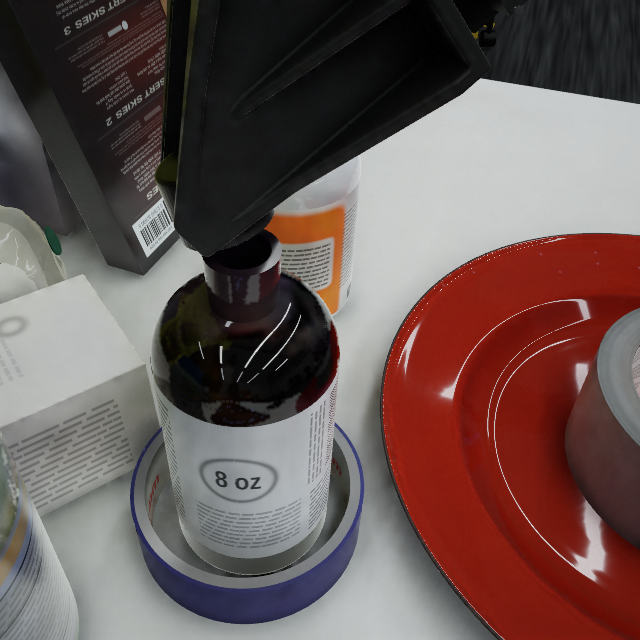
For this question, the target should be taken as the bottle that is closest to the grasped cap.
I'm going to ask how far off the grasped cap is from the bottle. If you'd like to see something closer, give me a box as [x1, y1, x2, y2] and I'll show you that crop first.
[120, 130, 310, 320]
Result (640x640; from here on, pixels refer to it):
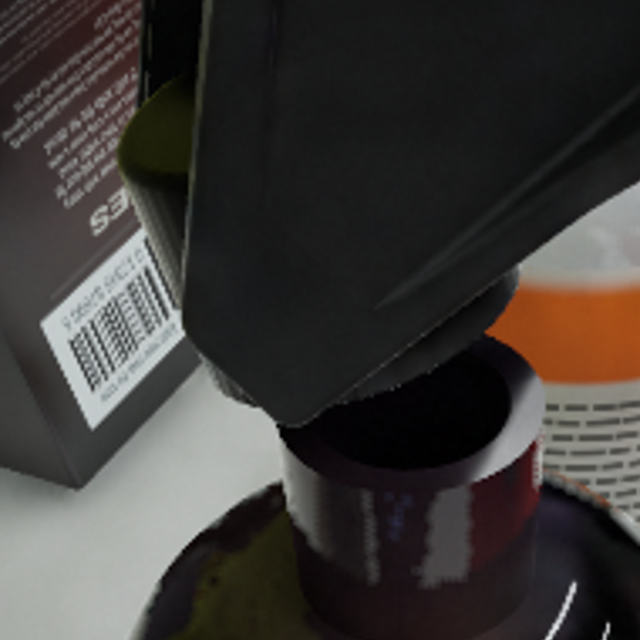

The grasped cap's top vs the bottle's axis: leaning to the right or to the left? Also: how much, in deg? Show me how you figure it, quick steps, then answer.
Bottom at (365, 316)
10 mm back along its center line: (320, 208)
If it were straight, that would be at (358, 212)
The difference has a component of 38.1 px to the left
At about 12.97 px/mm, that's 38.1 / 12.97 = 2.9 mm
Its top leans asin(2.9 / 10) = 17° that way, so its bottom points to the right
Final answer: Left, 17°

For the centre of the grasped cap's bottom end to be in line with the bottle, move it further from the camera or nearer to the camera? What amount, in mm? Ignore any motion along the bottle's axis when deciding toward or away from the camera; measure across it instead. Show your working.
Bottom at (365, 316), bottle at (410, 403)
Gap along the axis ≈ 6.7 mm
Pushed straight on, it lands at (369, 381)
Its miss has a component of 23.5 px further from the camera
Scale that way ≈ 7.71 px/mm
Offset = 23.5 / 7.71 = 3.0 mm
Final answer: Nearer, 3.0 mm

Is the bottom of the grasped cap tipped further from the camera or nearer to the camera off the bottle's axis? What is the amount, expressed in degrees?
Nearer, 9°

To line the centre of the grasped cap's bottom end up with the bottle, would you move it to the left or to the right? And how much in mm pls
Right, 3.3 mm

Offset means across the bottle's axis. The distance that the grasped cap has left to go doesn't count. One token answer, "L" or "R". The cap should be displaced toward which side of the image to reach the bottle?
R
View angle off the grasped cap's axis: 64°
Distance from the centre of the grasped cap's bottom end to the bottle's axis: 4.5 mm
